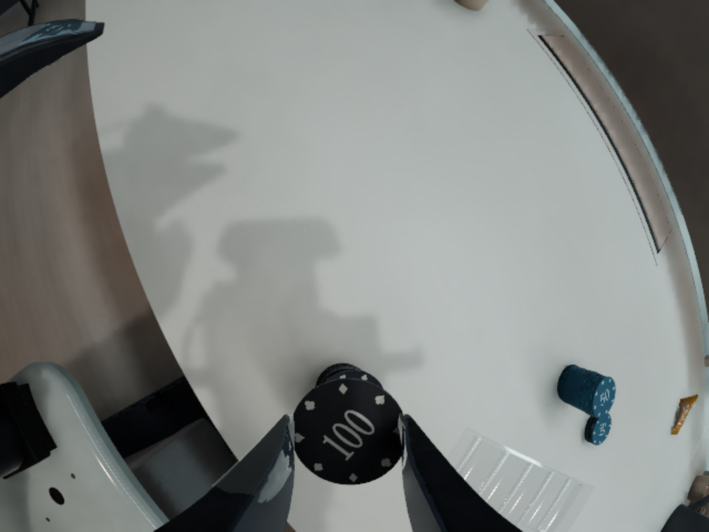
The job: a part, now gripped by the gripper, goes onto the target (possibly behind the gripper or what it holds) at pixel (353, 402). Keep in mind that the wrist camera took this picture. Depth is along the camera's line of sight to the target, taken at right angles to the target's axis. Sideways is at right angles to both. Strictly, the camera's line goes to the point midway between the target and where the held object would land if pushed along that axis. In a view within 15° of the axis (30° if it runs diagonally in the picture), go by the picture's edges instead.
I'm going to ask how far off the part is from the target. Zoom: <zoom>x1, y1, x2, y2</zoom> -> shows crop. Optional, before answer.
<zoom>200, 280, 440, 520</zoom>
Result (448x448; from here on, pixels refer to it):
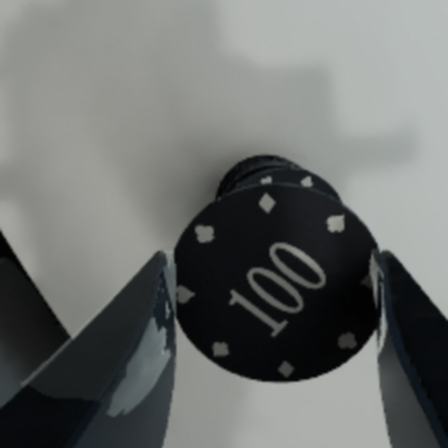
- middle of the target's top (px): (286, 229)
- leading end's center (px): (277, 284)
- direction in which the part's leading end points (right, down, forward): [0.04, 0.17, 0.98]
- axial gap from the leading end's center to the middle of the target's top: 76.3 mm
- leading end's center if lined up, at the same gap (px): (368, 330)
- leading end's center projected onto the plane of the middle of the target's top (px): (230, 195)
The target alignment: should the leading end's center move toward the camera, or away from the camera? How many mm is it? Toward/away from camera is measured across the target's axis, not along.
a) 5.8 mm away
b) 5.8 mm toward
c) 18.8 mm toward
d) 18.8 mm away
d
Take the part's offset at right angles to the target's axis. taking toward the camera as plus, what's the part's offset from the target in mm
+18.8 mm
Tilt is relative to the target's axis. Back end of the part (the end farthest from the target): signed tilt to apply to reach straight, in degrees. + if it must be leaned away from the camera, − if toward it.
8°
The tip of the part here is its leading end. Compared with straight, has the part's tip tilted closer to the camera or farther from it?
Farther from the camera.
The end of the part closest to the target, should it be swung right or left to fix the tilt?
It should be swung left.
